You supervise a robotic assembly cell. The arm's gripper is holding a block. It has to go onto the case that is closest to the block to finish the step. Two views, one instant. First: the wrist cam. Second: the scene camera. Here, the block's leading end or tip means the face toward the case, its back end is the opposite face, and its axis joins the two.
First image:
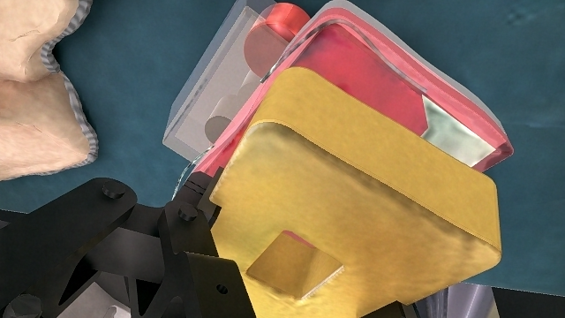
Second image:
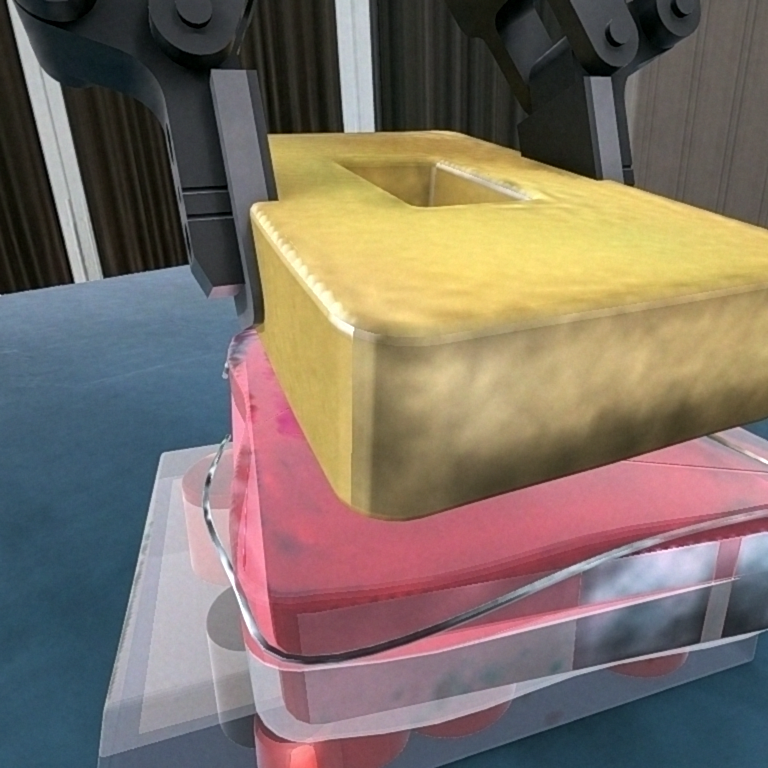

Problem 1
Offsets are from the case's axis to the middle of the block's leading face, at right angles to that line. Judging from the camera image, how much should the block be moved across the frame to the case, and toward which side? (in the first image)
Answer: 0.6 mm toward the left

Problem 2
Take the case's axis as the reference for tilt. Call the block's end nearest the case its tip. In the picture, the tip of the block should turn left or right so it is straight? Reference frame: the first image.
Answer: left

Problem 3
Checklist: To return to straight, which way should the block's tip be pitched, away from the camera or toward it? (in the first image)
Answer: The tip should be pitched 12° away from the camera.

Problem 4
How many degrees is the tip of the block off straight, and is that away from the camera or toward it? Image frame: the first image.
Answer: 12°, toward the camera

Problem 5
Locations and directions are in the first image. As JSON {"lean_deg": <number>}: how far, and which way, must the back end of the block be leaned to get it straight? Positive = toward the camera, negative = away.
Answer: {"lean_deg": 12}

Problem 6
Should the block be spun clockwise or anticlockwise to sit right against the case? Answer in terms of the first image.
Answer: clockwise

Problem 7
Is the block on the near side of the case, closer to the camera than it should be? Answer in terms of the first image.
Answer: Yes

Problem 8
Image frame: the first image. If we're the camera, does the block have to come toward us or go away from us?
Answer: away from us

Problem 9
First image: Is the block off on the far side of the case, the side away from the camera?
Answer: No
